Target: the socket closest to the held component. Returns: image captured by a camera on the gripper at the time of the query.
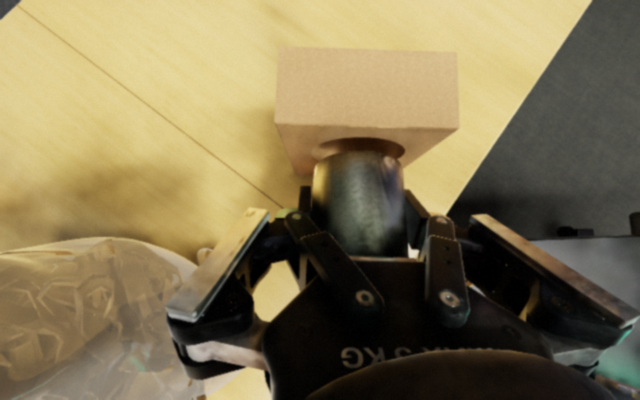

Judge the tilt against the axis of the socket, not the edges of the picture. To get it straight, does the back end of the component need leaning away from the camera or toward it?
Away from the camera
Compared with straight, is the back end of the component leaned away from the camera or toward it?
Toward the camera
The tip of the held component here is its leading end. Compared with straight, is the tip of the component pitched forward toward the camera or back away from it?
The tip is pitched back away from the camera.
